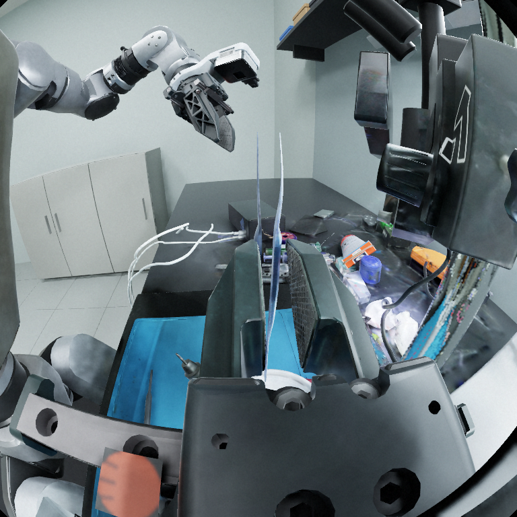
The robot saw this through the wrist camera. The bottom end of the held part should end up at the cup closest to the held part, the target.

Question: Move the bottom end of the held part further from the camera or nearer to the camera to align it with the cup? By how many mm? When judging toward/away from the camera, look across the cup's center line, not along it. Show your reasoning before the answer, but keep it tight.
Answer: Leading end at (265, 377), cup at (270, 415)
Gap along the axis ≈ 1.6 mm
Pushed straight in, it lands at (265, 378)
Its miss has a component of 36.2 px further from the camera
Scale that way ≈ 1.36 px/mm
Offset = 36.2 / 1.36 = 26.6 mm
Final answer: 26.6 mm nearer
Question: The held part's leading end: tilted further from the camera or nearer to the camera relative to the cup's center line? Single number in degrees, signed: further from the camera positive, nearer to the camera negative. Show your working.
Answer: Leading end at (265, 377)
50 mm back along its center line: (267, 322)
If it were straight, that would be at (266, 323)
The difference has a component of 1.2 px further from the camera
At about 1.37 px/mm, that's 1.2 / 1.37 = 0.9 mm
Its top leans asin(0.9 / 50) = 1° that way, so its leading end points nearer to the camera
Final answer: -1
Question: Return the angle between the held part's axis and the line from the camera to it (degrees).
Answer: 34
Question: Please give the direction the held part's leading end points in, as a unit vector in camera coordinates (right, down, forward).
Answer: [0.00, 0.88, 0.48]
